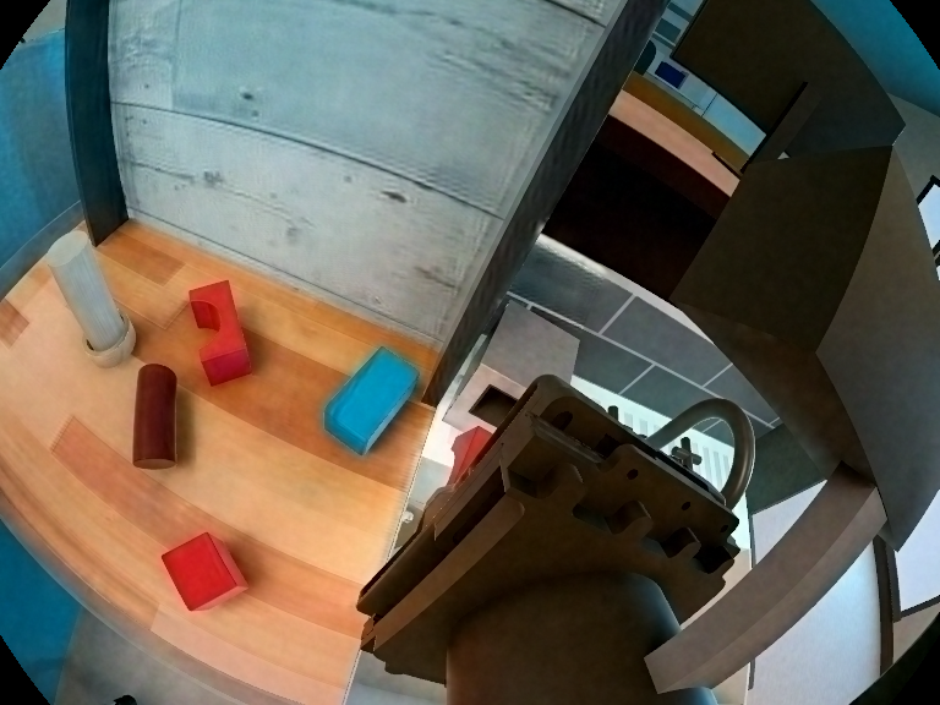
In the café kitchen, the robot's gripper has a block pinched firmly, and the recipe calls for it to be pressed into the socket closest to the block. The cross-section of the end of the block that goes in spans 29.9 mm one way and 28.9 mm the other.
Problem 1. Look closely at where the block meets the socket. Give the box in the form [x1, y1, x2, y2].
[450, 350, 590, 490]
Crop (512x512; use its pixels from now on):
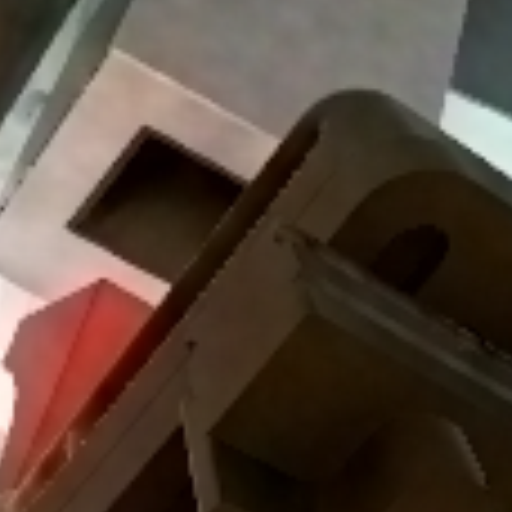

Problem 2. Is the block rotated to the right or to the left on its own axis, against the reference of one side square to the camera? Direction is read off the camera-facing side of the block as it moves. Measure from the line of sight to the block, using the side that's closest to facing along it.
right

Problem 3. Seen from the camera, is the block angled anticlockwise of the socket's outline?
No

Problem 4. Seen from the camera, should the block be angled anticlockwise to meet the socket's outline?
Yes

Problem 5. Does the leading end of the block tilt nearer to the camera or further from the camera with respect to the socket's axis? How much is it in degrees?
nearer, 9 degrees
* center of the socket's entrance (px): (199, 232)
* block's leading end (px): (144, 342)
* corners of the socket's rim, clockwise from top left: (149, 134), (333, 235), (242, 317), (75, 228)
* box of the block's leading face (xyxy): [20, 273, 276, 400]
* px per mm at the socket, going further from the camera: 3.7
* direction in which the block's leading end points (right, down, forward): [0.36, -0.76, 0.54]
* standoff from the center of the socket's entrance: 22.3 mm
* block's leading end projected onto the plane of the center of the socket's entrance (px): (188, 229)
